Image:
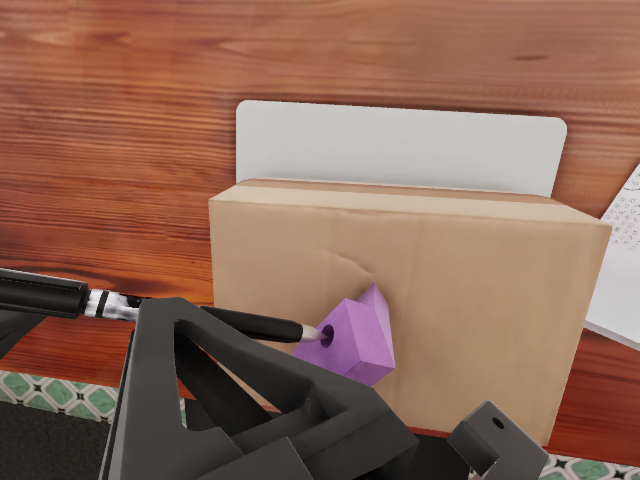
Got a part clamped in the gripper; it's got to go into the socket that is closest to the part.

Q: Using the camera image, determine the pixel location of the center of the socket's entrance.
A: (327, 336)
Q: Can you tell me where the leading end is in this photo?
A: (328, 337)
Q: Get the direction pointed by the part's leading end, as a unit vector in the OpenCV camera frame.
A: [0.87, 0.25, 0.44]
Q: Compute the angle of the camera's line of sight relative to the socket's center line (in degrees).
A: 56
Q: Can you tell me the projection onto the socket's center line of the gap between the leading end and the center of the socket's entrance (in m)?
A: 0.002
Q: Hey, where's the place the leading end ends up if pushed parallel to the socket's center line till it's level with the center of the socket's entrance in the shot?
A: (331, 337)
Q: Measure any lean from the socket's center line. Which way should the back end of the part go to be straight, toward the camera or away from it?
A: Toward the camera, by 3°.
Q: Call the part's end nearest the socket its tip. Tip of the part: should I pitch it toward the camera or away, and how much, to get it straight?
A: Away, 3°
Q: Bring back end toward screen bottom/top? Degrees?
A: Toward screen top, 5°
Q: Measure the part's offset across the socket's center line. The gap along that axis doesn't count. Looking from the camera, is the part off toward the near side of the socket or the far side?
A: Near side
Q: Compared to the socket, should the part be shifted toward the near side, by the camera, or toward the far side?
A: Toward the far side, 4 mm.
